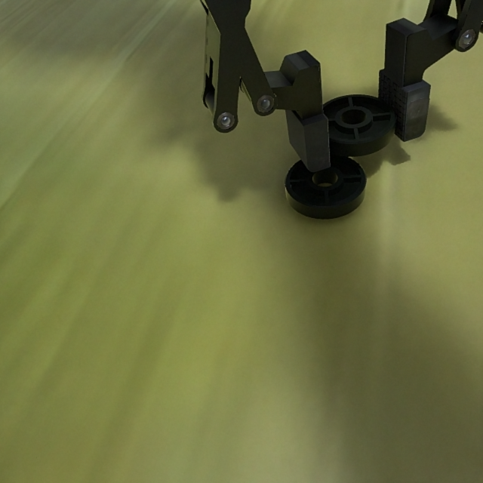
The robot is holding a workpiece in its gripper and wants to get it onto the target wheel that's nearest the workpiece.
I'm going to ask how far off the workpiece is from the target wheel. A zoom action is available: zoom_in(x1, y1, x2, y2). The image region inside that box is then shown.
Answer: zoom_in(220, 40, 420, 240)
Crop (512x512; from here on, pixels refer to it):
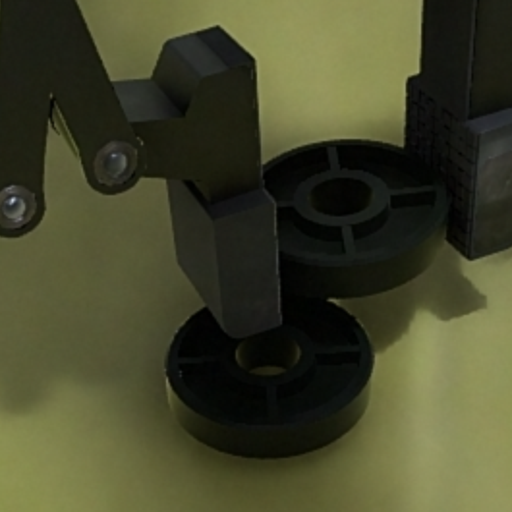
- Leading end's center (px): (339, 235)
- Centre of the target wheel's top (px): (267, 353)
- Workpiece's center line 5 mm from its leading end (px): (340, 204)
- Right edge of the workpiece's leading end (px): (445, 231)
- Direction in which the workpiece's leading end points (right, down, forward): [0.17, 0.62, 0.76]
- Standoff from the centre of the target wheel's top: 6 mm
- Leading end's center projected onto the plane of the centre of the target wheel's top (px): (337, 270)
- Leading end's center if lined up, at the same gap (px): (267, 318)
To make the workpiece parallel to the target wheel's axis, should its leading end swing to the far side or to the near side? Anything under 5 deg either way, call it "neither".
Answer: neither
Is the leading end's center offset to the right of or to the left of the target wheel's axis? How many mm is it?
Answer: 9 mm right
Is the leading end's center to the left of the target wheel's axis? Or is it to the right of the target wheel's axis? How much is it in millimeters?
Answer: 9 mm right
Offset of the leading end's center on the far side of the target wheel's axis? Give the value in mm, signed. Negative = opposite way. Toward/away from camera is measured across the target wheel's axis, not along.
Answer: 17
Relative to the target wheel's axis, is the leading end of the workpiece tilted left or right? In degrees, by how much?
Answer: 1 deg right
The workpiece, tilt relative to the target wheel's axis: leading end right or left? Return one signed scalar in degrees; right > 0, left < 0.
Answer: 1
